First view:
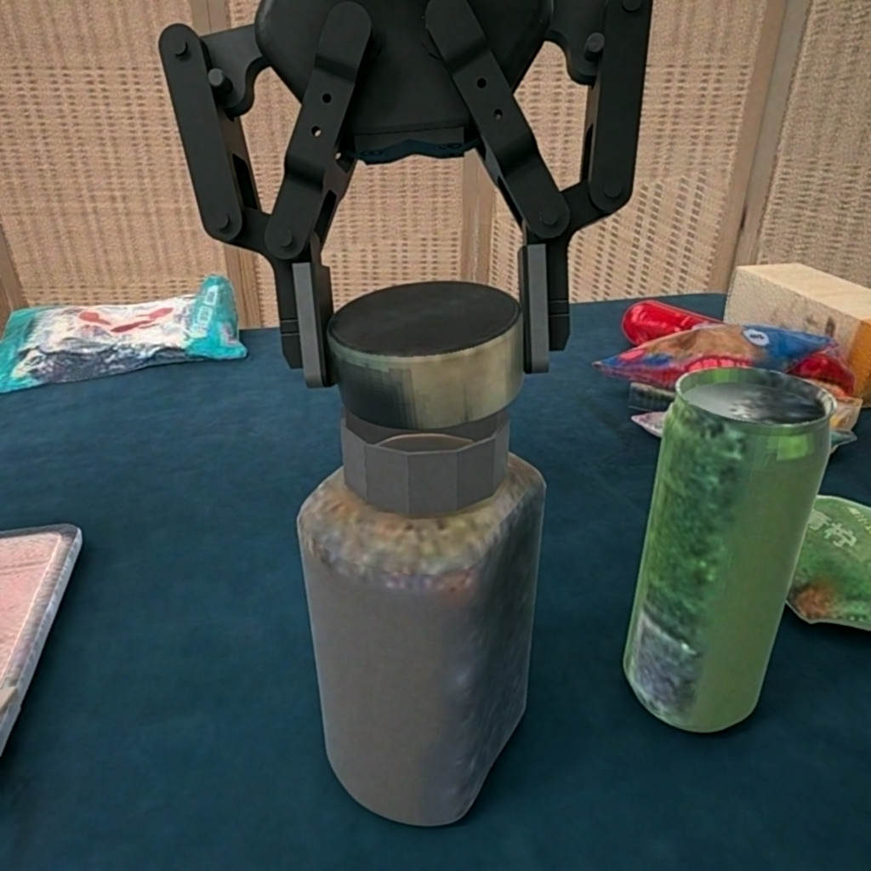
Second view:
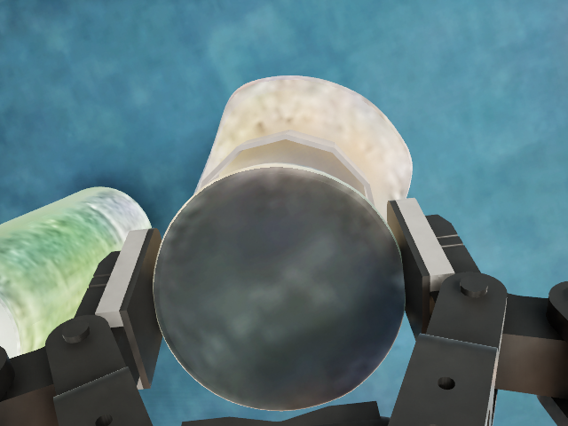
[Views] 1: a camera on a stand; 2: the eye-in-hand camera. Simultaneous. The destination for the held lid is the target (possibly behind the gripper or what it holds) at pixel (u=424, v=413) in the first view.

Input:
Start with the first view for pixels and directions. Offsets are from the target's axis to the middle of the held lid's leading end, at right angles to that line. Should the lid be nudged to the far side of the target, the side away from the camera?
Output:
No

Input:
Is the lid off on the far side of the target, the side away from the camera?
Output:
Yes

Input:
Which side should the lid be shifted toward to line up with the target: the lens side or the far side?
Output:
the lens side

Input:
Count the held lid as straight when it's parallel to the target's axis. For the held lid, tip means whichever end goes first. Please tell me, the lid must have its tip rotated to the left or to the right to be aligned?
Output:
To the left.

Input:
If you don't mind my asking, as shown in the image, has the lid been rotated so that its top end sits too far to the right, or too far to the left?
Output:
Its top end sits 5° too far to the left.

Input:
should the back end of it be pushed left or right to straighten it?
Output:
right

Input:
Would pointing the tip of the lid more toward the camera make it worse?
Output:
No

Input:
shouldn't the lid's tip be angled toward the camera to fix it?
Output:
yes

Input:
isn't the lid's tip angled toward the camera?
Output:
no

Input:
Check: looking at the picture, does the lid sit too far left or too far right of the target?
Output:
Too far right
